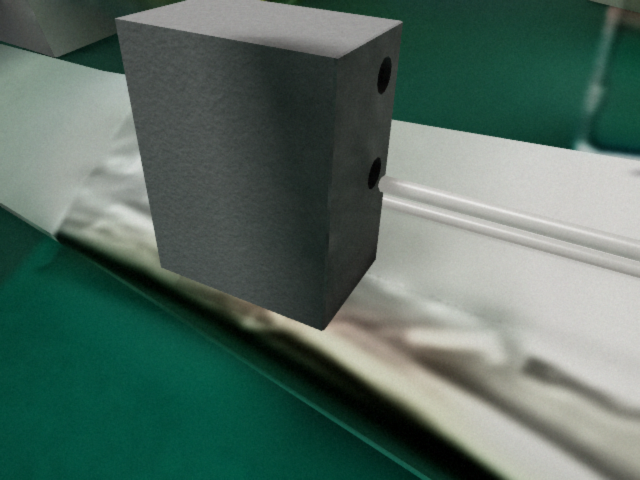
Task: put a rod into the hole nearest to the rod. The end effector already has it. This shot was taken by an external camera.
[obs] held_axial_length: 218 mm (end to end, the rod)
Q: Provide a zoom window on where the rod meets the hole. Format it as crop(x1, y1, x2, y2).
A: crop(320, 100, 470, 250)
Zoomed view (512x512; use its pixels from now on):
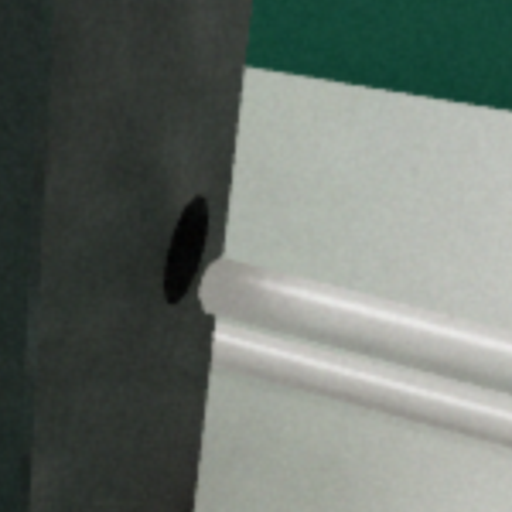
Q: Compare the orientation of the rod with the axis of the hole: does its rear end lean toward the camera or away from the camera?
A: toward
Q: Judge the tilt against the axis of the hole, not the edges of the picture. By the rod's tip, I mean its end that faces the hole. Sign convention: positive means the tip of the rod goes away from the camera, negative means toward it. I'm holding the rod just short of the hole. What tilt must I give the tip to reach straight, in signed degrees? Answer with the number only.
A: -5
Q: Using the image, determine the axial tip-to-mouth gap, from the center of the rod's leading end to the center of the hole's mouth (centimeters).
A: 0.32 cm
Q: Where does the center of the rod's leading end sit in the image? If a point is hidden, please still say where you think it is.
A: (208, 283)
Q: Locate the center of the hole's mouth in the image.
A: (186, 250)
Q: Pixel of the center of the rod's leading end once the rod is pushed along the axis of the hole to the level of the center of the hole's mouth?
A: (171, 273)
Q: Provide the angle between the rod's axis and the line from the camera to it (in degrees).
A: 69°
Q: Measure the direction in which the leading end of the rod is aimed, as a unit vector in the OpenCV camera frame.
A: [-0.85, -0.29, 0.44]
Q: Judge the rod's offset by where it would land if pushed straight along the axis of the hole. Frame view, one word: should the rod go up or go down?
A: up
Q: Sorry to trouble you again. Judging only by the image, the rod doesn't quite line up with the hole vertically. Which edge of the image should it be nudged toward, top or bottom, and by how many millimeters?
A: Top, 2.1 mm
